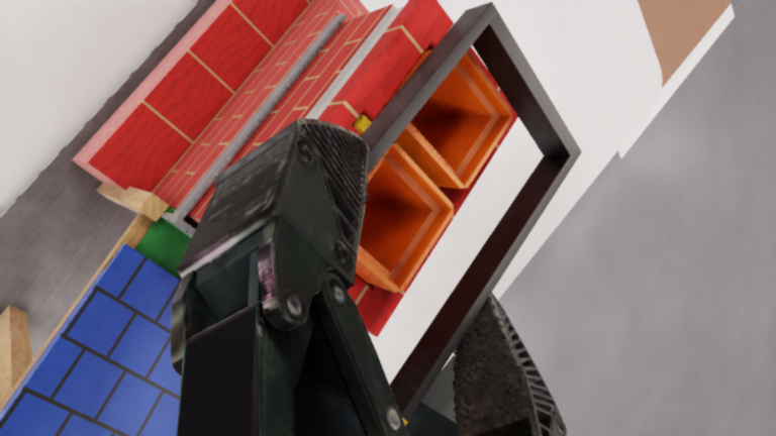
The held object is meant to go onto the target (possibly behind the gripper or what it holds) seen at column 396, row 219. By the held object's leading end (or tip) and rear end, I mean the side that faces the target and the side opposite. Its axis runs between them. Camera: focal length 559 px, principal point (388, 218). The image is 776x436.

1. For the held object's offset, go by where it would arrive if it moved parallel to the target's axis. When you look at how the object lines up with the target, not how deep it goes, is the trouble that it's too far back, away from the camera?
Yes
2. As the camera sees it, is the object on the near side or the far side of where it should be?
the far side
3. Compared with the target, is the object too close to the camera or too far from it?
Too far
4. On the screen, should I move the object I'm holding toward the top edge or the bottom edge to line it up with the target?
top
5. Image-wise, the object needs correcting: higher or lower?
Higher
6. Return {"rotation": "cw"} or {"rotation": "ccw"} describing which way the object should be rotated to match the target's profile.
{"rotation": "ccw"}
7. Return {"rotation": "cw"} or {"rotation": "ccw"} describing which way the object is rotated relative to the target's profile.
{"rotation": "cw"}
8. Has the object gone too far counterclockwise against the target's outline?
No
